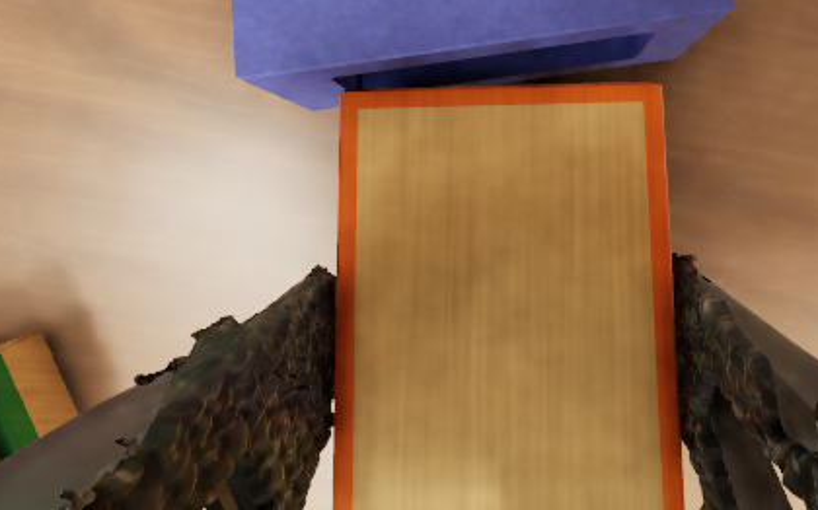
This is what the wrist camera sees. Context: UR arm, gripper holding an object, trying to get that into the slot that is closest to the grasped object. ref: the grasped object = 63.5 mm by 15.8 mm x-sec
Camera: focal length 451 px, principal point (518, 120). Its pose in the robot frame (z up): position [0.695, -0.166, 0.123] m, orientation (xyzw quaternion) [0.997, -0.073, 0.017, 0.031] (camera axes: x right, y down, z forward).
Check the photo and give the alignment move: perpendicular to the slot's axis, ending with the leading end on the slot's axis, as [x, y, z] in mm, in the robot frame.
[-0.2, 0.0, 0.0]
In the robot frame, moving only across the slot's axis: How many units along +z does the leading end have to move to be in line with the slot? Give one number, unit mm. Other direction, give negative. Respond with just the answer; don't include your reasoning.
0.0
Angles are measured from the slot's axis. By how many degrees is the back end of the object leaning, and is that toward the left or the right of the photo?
7°, toward the left.
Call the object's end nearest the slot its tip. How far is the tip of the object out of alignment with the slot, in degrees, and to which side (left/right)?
7 degrees, right
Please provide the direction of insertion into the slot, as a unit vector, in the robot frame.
[0.00, 0.97, -0.24]
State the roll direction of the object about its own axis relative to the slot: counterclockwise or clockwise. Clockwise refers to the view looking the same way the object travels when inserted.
counterclockwise
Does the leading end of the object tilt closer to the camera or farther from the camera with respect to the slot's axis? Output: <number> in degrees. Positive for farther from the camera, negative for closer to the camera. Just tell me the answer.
-4
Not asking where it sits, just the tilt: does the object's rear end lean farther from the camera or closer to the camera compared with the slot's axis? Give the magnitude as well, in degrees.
4 degrees farther
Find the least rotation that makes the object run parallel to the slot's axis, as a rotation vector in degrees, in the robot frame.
[-4, 2, 7]
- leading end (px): (501, 91)
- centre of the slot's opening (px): (497, 67)
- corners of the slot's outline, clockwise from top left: (329, 78), (658, 31), (635, 58), (359, 98)
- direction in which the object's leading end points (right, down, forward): [-0.02, -0.99, 0.10]
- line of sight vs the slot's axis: 73 degrees
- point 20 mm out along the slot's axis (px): (510, 159)
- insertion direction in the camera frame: [-0.15, -0.97, 0.17]
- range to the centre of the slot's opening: 9.7 cm
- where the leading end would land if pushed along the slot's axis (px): (498, 67)
